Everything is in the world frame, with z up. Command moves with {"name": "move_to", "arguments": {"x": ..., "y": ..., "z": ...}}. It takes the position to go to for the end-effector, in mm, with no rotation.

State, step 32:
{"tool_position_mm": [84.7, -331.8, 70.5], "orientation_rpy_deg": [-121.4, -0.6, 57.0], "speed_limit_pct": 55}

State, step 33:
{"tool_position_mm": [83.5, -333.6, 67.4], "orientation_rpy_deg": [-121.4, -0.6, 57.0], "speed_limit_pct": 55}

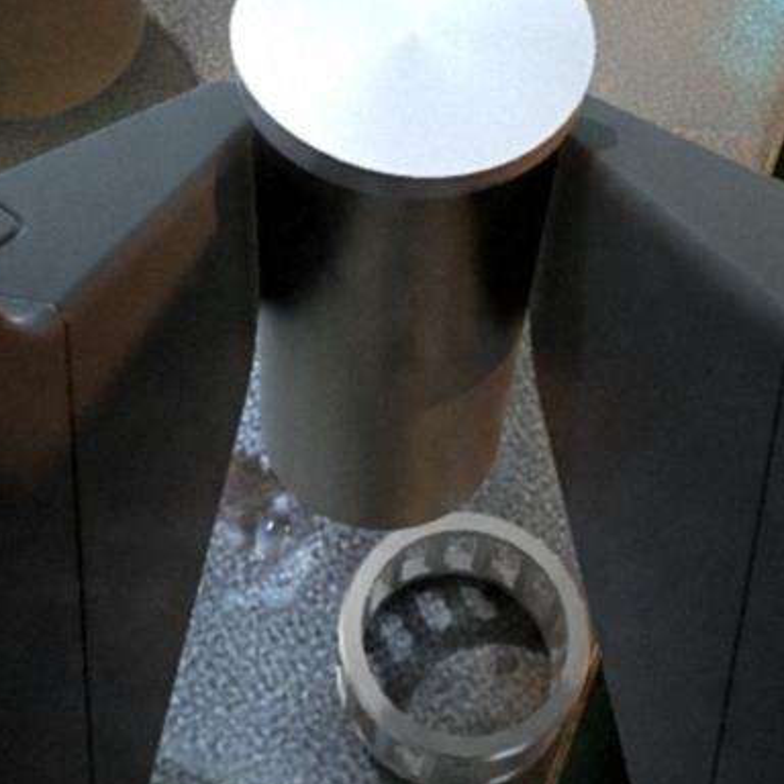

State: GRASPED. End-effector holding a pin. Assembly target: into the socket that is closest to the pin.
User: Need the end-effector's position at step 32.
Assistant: [84.7, -331.8, 70.5]
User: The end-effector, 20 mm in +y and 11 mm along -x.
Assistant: {"name": "move_to", "arguments": {"x": 72.5, "y": -313.6, "z": 67.4}}
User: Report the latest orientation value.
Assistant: [-121.4, -0.6, 57.0]
